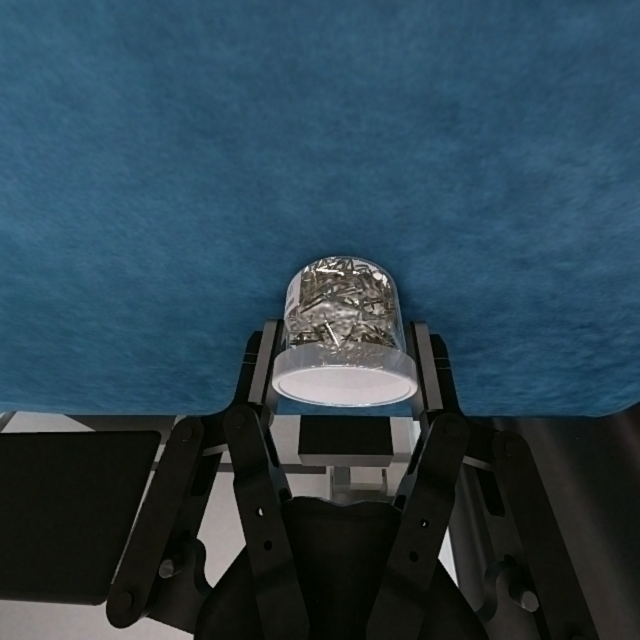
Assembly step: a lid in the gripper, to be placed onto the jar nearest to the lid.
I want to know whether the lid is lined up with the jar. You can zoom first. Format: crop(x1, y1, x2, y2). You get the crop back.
crop(300, 250, 500, 450)
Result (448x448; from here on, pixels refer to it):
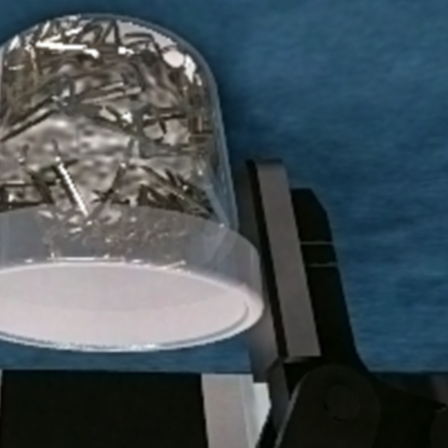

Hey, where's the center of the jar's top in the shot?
(95, 234)

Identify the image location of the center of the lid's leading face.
(98, 267)

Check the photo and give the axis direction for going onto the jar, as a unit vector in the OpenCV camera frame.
[0.03, -0.79, 0.61]

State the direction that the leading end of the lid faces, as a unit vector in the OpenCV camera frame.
[0.05, -0.88, 0.47]

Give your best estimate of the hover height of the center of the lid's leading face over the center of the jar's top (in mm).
8.8 mm

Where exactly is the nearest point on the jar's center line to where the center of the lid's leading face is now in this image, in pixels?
(95, 274)

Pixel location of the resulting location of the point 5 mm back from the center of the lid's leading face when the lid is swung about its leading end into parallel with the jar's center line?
(98, 291)

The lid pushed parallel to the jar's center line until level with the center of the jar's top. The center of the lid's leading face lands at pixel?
(97, 226)

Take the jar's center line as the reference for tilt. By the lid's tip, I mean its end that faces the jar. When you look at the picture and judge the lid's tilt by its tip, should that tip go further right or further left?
The tip should go further left.

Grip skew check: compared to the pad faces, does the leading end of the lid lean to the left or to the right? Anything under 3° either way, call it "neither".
neither

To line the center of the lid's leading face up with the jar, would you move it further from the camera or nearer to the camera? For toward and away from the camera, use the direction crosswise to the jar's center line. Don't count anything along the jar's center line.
further

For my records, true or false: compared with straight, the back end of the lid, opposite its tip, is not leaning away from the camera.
False

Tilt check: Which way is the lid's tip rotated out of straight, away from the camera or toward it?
The tip is rotated 10° toward the camera.
